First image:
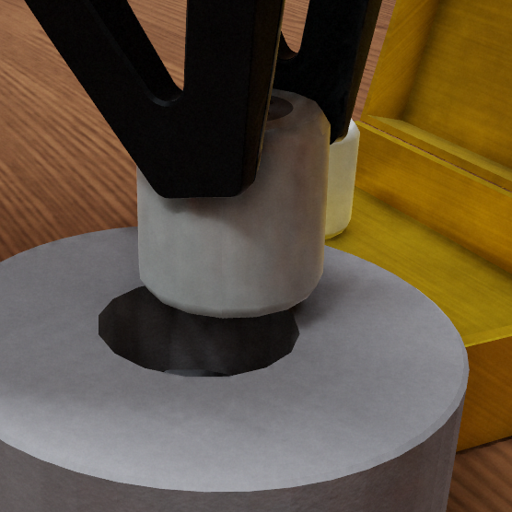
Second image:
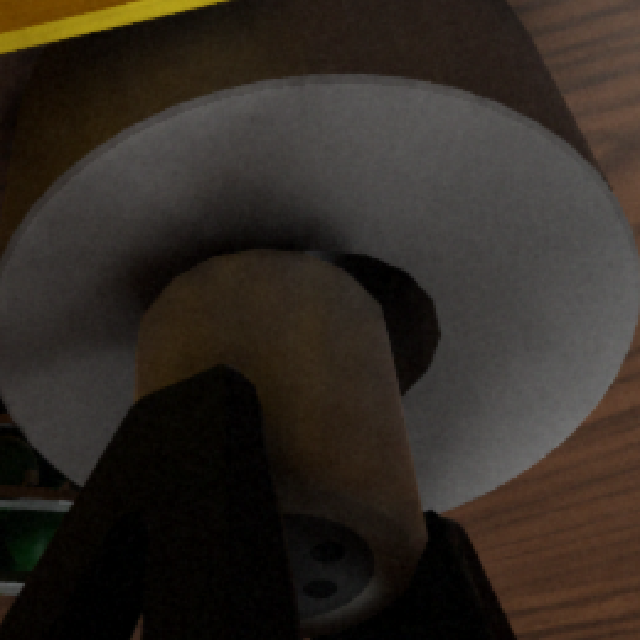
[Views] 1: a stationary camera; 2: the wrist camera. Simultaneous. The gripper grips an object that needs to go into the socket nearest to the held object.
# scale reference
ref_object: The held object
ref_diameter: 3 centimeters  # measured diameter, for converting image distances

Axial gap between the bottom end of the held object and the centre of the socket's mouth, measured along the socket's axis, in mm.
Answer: 3.5 mm
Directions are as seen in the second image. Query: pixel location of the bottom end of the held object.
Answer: [260, 328]
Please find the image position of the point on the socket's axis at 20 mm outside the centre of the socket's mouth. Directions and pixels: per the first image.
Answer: [202, 208]
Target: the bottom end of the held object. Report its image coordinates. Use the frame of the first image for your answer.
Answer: [229, 281]
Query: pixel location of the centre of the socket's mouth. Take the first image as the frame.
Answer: [197, 324]
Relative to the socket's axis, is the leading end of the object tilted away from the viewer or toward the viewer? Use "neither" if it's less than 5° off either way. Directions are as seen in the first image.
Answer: neither
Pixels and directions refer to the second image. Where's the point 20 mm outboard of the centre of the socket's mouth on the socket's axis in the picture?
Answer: [338, 483]
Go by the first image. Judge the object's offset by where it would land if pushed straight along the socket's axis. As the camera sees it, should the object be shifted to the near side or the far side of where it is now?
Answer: the near side
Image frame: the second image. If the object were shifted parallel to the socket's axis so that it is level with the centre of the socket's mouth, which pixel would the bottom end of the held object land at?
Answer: [258, 306]
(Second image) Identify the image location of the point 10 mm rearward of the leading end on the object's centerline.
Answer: [266, 398]
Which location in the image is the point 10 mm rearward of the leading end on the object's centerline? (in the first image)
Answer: [230, 226]
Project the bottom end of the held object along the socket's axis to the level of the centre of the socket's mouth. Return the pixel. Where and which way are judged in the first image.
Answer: [228, 300]
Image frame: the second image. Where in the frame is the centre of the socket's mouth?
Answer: [315, 343]
